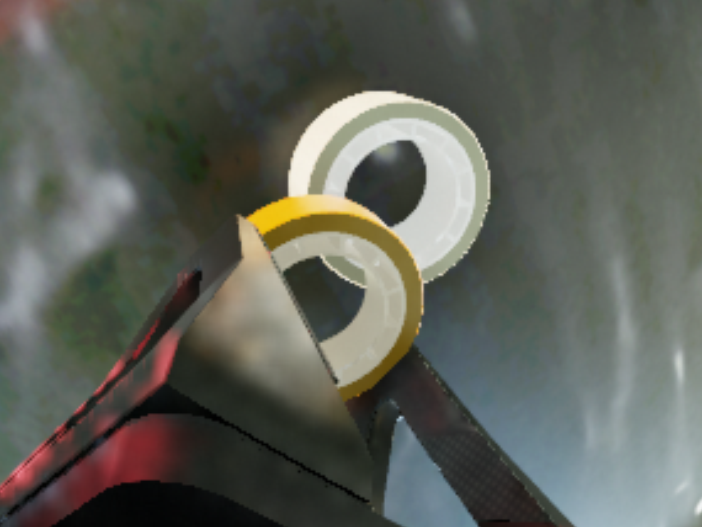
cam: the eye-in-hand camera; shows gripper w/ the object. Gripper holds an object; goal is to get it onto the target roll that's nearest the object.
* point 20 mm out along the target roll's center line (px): (440, 227)
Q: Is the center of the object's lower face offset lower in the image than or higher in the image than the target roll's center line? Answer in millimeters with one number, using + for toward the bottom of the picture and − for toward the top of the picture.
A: 18.8
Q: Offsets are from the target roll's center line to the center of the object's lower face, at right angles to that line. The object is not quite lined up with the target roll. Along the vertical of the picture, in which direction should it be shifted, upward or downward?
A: Upward
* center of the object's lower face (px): (308, 291)
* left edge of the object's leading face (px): (207, 300)
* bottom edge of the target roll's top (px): (397, 292)
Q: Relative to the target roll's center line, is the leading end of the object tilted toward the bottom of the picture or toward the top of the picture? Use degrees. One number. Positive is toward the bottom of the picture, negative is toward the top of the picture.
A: 0
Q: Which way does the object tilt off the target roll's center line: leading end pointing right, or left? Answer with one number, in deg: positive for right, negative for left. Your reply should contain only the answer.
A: 0
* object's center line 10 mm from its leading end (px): (319, 311)
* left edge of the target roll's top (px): (303, 204)
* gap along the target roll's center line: 1.0 mm
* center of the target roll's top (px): (402, 199)
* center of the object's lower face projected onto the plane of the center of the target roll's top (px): (307, 289)
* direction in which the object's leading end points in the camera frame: [-0.22, -0.37, 0.90]
